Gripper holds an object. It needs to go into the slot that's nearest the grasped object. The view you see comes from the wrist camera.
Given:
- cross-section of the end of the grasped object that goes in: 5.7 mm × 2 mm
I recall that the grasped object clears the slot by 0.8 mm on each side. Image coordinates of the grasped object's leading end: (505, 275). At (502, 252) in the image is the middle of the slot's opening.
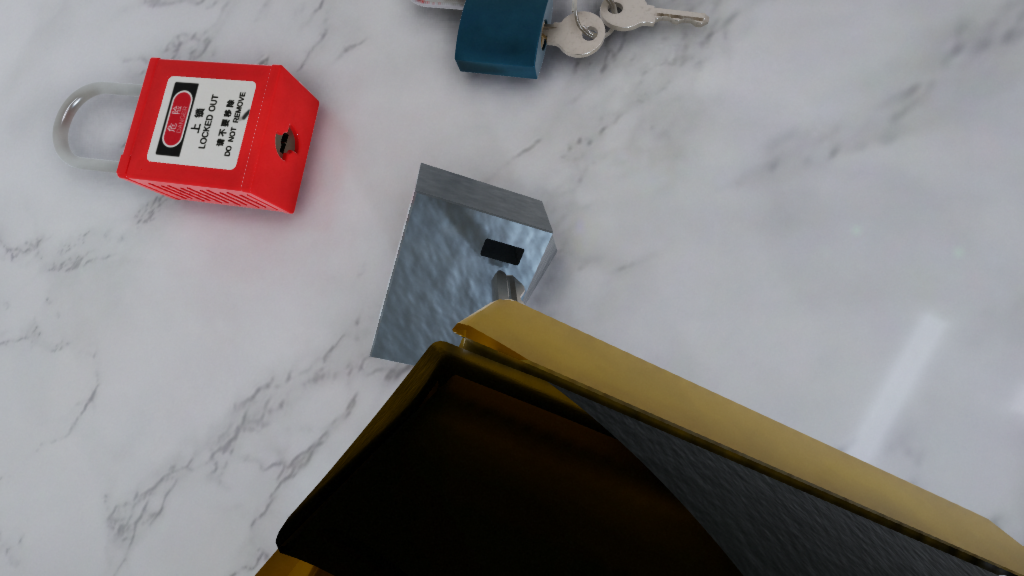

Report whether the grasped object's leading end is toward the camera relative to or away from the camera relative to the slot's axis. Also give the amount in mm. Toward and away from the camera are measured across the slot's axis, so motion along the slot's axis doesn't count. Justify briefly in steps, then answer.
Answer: Leading end at (505, 275), slot at (502, 252)
Gap along the axis ≈ 2.0 mm
Pushed straight in, it lands at (504, 269)
Its miss has a component of 17.6 px away from the camera
Scale that way ≈ 4.88 px/mm
Offset = 17.6 / 4.88 = 3.6 mm
=> Away, 3.6 mm
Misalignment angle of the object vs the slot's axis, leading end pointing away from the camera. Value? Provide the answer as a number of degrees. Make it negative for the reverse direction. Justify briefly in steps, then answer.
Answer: Leading end at (505, 275)
10 mm back along its center line: (509, 308)
If it were straight, that would be at (509, 308)
The difference has a component of 0.3 px away from the camera
At about 5.12 px/mm, that's 0.3 / 5.12 = 0.1 mm
Its rear end leans asin(0.1 / 10) = 1° that way, so its leading end points toward the camera
=> -1
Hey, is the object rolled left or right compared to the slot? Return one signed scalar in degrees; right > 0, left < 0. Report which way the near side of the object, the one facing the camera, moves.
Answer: 7
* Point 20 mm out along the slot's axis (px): (512, 319)
